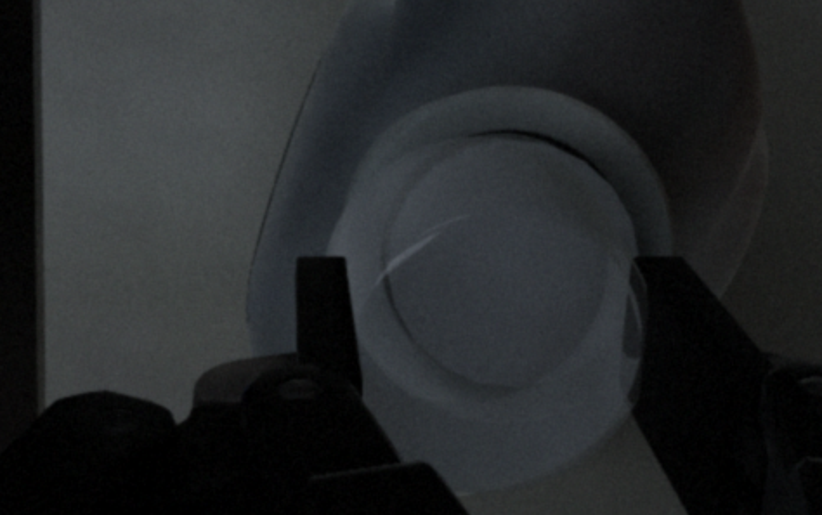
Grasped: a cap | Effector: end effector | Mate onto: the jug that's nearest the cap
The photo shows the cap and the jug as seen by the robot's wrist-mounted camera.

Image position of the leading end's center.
(468, 277)

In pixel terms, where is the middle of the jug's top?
(512, 264)

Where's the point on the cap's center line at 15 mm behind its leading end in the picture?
(483, 320)

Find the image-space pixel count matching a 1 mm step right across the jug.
6.3

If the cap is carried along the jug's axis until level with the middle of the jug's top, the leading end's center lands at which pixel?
(465, 271)

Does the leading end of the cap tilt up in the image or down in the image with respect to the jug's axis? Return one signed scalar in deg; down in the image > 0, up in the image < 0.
-16

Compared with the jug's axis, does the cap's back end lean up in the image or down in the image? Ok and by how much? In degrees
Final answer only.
down, 16 deg

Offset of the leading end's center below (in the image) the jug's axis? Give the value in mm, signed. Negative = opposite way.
+1

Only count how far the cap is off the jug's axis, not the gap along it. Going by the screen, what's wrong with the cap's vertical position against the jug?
It's low

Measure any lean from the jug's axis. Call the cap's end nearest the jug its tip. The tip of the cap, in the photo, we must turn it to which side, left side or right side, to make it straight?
right

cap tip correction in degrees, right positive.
6
